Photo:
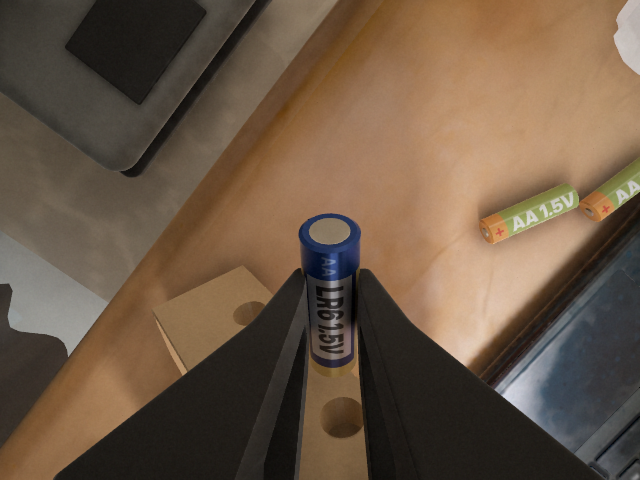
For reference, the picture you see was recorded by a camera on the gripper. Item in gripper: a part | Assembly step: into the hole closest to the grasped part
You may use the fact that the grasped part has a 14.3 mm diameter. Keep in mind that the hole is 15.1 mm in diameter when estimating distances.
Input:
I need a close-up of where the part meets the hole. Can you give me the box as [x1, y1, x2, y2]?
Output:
[210, 190, 500, 480]
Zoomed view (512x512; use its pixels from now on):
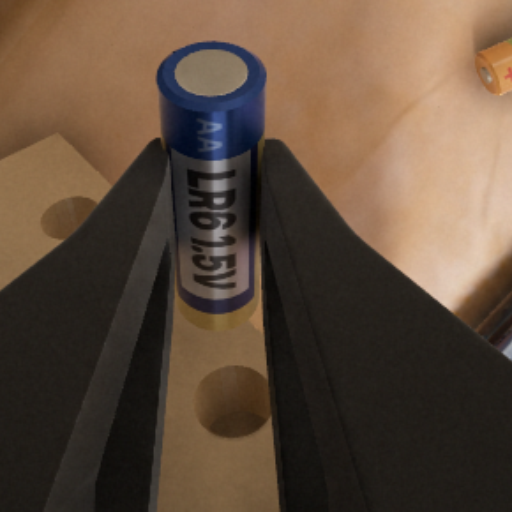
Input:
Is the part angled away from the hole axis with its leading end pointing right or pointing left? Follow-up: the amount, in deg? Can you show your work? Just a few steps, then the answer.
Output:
Leading end at (217, 297)
50 mm back along its center line: (211, 73)
If it were straight, that would be at (180, 50)
The difference has a component of 26.4 px right
At about 7.52 px/mm, that's 26.4 / 7.52 = 3.5 mm
Its rear end leans asin(3.5 / 50) = 4° that way, so its leading end points left
Final answer: Left, 4°
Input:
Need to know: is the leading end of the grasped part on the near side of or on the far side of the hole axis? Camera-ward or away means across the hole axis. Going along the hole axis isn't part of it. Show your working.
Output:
Leading end at (217, 297), hole at (233, 400)
Gap along the axis ≈ 24.9 mm
Pushed straight in, it lands at (230, 386)
Its miss has a component of 13.9 px to the far side
Scale that way ≈ 4.7 px/mm
Offset = 13.9 / 4.7 = 3.0 mm
Final answer: Far side
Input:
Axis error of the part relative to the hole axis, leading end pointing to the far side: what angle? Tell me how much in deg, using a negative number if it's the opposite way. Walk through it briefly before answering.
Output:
If it were straight, the part would be seen about 41° from end-on
It's seen about 34° from end-on
Its rear end leans 41 - 34 = 7° to the near side, so its leading end points to the far side
Final answer: 7
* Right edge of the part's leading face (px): (258, 293)
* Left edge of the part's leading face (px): (175, 302)
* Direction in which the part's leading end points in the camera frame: [0.04, 0.76, 0.65]
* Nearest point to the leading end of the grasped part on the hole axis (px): (220, 311)
